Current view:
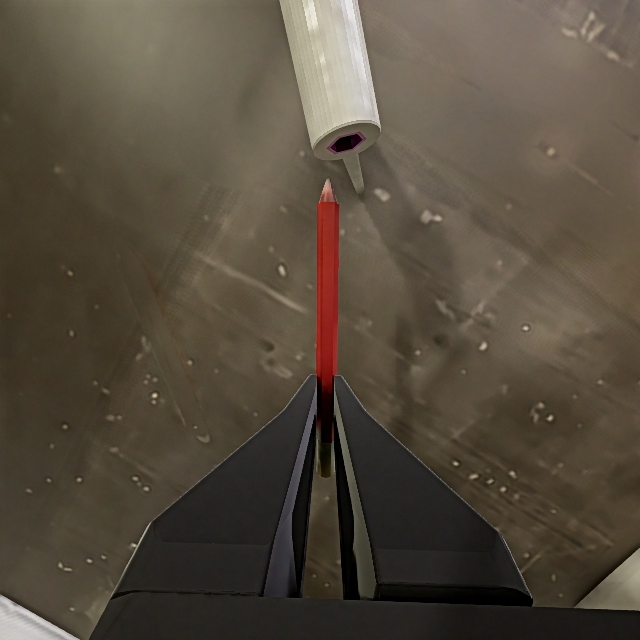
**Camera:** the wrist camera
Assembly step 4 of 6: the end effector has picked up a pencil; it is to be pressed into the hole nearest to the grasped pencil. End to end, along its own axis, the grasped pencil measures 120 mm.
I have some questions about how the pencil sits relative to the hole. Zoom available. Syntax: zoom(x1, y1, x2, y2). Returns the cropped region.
zoom(240, 80, 430, 270)
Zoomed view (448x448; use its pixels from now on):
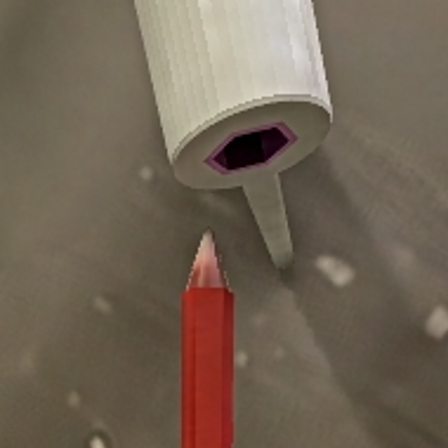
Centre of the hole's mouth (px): [250, 150]
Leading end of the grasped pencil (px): [208, 226]
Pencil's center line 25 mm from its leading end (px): [207, 390]
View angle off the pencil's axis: 70°
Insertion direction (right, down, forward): [-0.23, -0.96, -0.15]
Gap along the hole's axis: 3 mm
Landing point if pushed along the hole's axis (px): [205, 209]
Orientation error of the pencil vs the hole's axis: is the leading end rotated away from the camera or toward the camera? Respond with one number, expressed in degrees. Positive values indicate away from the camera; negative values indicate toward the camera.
3
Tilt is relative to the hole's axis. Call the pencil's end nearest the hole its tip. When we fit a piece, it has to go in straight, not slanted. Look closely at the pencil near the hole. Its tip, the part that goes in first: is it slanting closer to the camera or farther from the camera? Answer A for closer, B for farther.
B
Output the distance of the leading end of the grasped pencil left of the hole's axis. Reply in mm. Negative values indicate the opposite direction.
8
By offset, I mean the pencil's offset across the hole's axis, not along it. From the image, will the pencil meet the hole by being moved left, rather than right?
No
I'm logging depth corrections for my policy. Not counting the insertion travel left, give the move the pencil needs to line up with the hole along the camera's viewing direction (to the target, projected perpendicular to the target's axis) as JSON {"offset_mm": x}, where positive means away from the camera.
{"offset_mm": -15}
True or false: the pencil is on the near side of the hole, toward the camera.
False
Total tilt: 14°
